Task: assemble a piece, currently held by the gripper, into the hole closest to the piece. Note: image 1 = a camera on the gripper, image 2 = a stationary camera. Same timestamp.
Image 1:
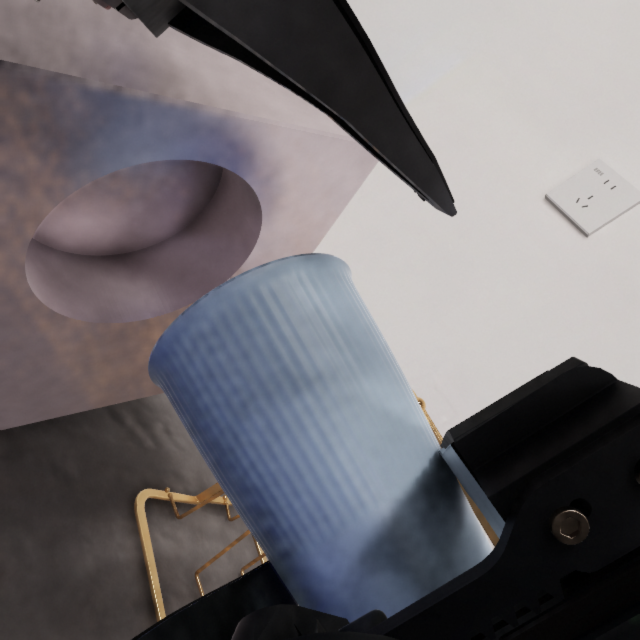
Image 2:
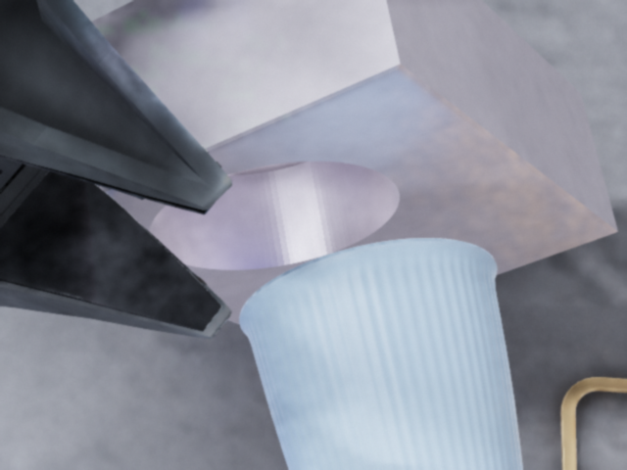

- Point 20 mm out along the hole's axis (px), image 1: (177,295)
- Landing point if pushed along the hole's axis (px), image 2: (348,193)
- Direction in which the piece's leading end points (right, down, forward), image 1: [-0.51, -0.79, 0.35]
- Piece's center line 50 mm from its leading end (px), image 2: (402,441)
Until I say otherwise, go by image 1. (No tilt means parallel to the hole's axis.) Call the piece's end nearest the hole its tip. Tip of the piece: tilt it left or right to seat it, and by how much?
Right by 2°
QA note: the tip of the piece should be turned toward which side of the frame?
Right
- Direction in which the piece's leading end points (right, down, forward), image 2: [-0.20, -0.89, 0.40]
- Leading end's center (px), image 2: (367,294)
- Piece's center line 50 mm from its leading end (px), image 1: (321,441)
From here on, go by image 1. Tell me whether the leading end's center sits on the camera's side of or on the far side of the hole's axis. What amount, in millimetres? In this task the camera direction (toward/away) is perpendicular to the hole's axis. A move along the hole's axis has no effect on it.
Far side, 18 mm
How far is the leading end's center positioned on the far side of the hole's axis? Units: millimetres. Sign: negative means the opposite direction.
+18
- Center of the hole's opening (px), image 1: (157,253)
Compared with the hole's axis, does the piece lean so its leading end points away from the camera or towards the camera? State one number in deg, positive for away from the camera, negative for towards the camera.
-1
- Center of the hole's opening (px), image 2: (275,219)
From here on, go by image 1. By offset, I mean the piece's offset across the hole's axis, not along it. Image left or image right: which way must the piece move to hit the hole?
Image left
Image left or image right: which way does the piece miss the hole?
Image right
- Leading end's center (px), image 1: (256,327)
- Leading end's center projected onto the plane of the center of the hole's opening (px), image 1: (218,256)
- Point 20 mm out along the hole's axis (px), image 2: (284,273)
